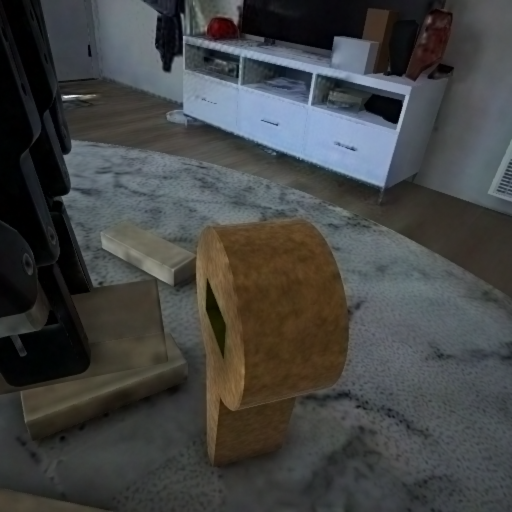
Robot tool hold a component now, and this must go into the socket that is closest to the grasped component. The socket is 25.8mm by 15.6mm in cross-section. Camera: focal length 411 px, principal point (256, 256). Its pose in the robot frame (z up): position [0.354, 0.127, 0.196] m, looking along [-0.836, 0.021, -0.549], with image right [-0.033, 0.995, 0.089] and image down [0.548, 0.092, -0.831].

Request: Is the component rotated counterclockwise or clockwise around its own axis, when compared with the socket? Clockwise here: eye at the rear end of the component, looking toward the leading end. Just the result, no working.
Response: clockwise
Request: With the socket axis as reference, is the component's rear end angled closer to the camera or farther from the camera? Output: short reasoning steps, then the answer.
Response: If it were straight, the component would be seen about 85° from end-on
It's seen about 90° from end-on
Its rear end leans 90 - 85 = 5° farther from the camera, so its leading end points closer to the camera
Answer: farther
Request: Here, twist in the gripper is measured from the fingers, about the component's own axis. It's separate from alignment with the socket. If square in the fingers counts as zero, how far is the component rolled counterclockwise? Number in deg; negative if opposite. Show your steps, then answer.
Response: Across its leading end, its midline runs from (158, 293) to (166, 347)
Square in the fingers, that would run from (159, 294) to (166, 346)
So it's rolled about 2° clockwise
Answer: -2
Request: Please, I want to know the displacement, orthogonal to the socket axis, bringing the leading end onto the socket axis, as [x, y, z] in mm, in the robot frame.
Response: [-0.1, 0.0, -2.8]
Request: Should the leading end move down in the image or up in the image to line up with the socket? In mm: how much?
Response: down, 2.0 mm
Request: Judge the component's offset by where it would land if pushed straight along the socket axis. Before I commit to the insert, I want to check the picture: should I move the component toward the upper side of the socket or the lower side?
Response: Move it toward the lower side in the picture.
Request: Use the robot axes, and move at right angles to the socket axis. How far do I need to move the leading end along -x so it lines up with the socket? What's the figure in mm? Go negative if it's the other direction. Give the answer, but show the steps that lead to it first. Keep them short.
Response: Move down in the image ≈ 2.0 mm, along [0.63, 0.24, -0.73]
Move farther from the camera ≈ 1.9 mm, along [-0.69, -0.26, -0.68]
x: 2.0 × 0.63 + 1.9 × -0.69 = -0.1 mm
Answer: 0.1
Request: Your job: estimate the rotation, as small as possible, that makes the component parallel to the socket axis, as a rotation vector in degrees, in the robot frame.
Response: [-4, -1, 3]
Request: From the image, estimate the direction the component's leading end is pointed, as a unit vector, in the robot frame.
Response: [-0.31, 0.95, 0.07]
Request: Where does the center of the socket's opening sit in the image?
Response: (214, 316)
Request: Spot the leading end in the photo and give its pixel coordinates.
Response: (162, 318)
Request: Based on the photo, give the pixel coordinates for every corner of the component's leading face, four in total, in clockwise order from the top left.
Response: (156, 277), (164, 331), (168, 363), (160, 308)
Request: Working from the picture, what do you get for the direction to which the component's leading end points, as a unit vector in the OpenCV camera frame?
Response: [0.96, -0.14, 0.24]
